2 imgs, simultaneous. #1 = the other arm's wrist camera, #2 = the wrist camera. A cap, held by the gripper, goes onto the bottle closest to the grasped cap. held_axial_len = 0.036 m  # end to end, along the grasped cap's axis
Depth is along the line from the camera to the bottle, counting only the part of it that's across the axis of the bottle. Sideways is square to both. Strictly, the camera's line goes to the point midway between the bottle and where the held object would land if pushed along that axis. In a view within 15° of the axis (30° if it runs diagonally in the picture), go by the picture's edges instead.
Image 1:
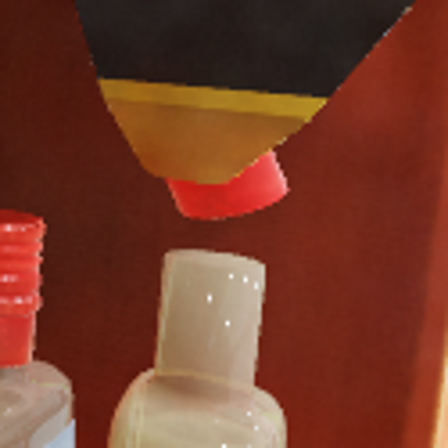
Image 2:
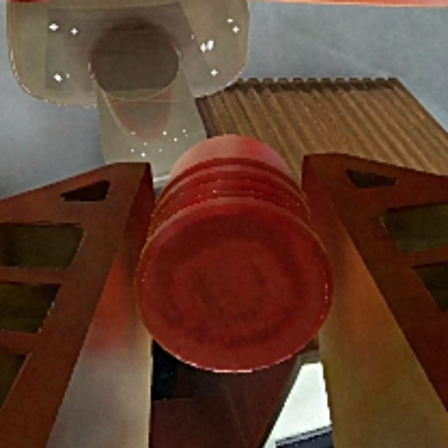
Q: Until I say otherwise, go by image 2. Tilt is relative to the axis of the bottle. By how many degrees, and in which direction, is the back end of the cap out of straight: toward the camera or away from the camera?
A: 24°, toward the camera

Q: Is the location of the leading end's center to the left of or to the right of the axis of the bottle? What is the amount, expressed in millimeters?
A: 9.7 mm right

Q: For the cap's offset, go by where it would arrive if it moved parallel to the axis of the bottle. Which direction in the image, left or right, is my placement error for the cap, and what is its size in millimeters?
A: Right, 9.7 mm

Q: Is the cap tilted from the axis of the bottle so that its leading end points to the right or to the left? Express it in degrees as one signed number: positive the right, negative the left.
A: +7

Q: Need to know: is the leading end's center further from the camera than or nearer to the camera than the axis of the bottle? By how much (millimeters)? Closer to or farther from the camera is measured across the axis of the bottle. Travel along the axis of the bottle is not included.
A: 4.3 mm further

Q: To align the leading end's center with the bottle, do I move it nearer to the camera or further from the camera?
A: Nearer
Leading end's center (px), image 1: (232, 201)
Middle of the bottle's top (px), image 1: (213, 260)
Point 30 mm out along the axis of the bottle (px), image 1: (225, 133)
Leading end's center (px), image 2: (230, 194)
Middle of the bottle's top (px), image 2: (155, 147)
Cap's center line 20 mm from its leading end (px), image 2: (232, 241)
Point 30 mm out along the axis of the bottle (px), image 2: (186, 268)
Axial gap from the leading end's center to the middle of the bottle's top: 12.8 mm
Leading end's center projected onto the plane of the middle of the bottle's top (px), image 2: (213, 150)
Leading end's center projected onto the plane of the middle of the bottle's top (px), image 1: (227, 252)

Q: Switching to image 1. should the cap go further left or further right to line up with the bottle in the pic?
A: further left

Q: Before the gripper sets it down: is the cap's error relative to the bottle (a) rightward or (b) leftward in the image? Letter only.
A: a
